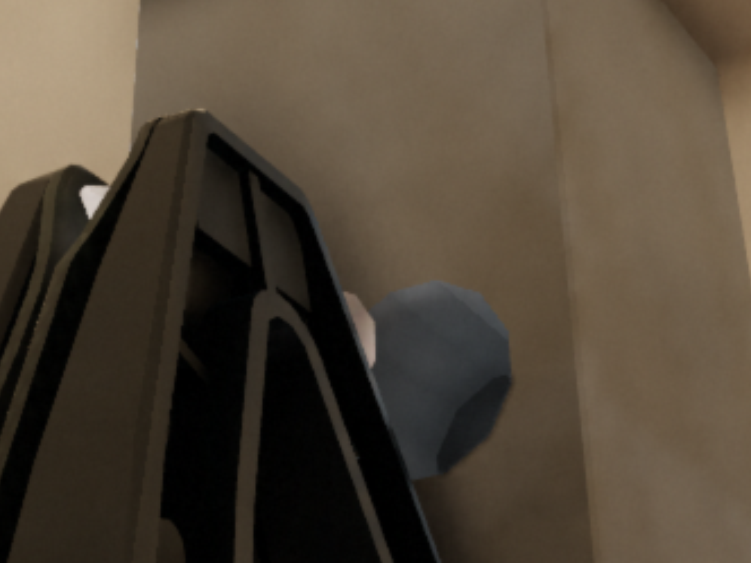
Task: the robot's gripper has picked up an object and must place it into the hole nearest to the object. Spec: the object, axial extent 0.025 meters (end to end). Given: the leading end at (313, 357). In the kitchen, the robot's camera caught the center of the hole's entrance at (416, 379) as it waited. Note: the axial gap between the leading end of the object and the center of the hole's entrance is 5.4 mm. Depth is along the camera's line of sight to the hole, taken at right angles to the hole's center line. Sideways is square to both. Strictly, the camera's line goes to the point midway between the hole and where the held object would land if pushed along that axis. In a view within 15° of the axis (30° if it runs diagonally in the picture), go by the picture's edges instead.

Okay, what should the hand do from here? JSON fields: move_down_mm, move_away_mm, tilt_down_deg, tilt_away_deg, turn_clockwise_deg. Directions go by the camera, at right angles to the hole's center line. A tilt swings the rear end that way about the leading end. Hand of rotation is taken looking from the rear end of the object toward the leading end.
{"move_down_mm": -2.9, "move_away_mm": -3.5, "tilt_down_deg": 0, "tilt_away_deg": 2, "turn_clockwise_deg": 0}
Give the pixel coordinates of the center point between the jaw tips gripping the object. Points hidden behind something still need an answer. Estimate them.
(187, 219)
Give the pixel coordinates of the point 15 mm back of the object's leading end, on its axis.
(187, 265)
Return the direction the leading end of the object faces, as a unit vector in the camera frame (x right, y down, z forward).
[0.55, 0.51, 0.66]
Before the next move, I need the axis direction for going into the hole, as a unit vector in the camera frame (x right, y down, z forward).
[0.57, 0.52, 0.63]
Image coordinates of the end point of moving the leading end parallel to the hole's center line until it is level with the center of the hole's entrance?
(356, 388)
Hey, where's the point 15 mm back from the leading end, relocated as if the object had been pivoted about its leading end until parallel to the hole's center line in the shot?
(182, 260)
